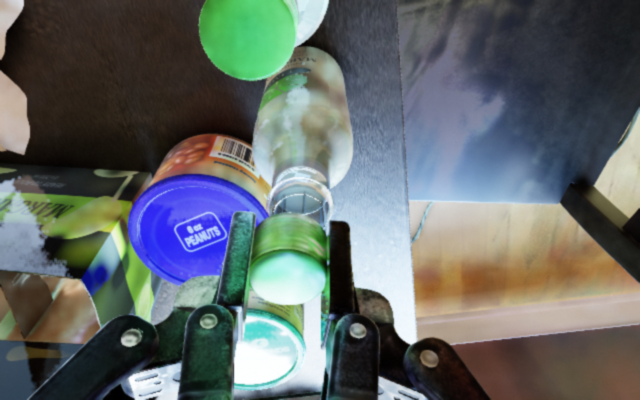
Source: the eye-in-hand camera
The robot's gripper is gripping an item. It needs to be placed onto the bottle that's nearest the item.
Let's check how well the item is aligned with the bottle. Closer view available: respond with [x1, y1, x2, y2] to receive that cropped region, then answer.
[230, 160, 370, 300]
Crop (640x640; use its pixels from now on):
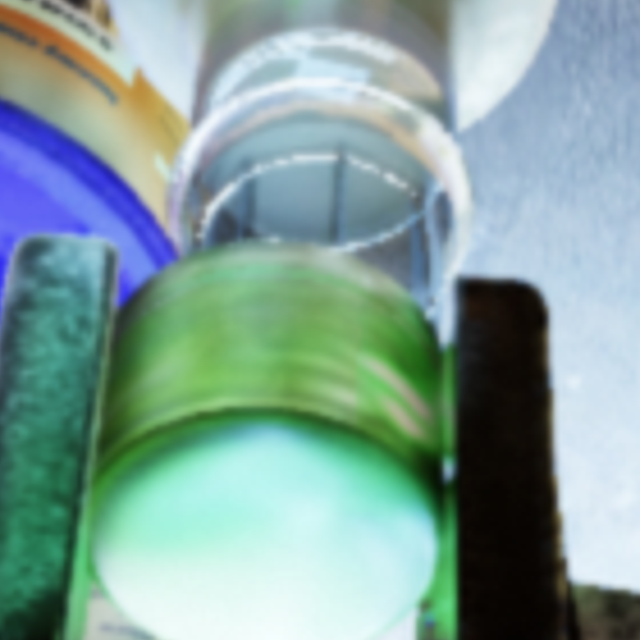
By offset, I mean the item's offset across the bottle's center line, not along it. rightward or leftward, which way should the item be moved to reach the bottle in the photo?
rightward
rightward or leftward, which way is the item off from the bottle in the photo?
leftward
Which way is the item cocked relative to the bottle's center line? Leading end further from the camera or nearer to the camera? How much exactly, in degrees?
4° nearer
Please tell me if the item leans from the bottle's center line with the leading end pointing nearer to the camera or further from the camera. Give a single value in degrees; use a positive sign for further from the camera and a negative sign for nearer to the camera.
-4
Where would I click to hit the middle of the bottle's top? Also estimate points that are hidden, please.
(314, 345)
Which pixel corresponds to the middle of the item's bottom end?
(273, 371)
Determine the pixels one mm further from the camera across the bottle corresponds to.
10.5
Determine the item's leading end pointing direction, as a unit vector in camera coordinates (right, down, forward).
[-0.01, -0.60, 0.80]
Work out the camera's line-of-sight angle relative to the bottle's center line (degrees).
37
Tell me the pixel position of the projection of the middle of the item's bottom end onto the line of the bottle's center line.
(313, 372)
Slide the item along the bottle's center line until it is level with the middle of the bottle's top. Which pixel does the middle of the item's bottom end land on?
(275, 344)
